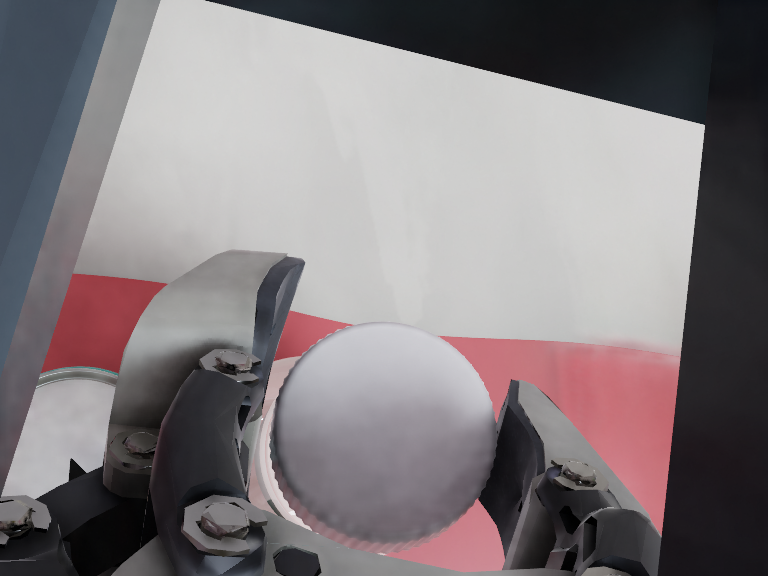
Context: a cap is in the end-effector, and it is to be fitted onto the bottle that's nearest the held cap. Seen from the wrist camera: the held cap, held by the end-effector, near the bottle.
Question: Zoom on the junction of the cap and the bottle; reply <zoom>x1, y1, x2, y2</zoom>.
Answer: <zoom>100, 226, 450, 576</zoom>
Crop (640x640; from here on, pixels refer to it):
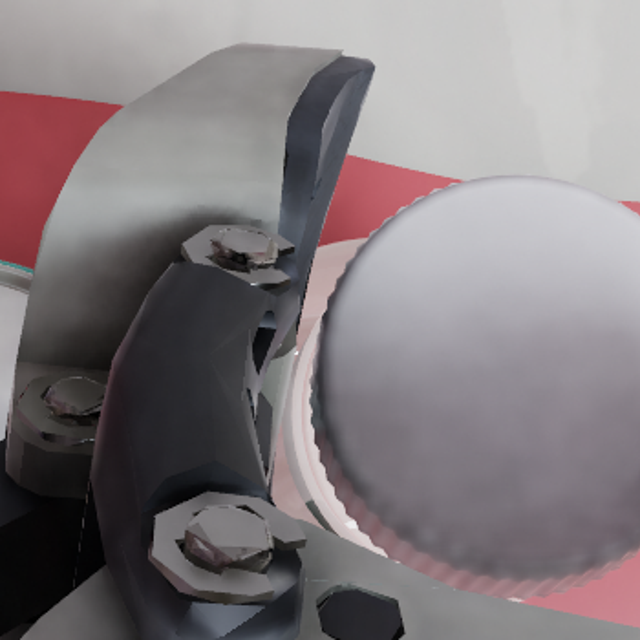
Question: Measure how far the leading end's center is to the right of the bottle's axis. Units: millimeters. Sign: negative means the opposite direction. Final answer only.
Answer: -1
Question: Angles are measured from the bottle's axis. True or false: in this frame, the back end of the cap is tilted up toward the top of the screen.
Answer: True
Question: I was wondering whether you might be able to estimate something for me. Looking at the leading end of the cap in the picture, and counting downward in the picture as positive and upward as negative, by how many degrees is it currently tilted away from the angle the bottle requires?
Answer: +10°
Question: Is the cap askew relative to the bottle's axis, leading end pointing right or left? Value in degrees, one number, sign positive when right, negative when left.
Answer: 3
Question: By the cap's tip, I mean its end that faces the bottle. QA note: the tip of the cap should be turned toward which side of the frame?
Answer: Left
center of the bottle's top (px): [474, 407]
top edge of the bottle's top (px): [475, 238]
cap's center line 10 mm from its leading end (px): [521, 371]
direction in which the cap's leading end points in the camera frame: [-0.13, 0.39, 0.91]
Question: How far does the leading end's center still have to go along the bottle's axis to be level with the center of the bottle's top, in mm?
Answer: Hard to tell when looking along the axis: about 8 to 29 mm. A look from the side would help.
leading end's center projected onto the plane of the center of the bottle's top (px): [467, 406]
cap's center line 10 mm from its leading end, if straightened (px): [528, 389]
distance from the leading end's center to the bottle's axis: 1 mm
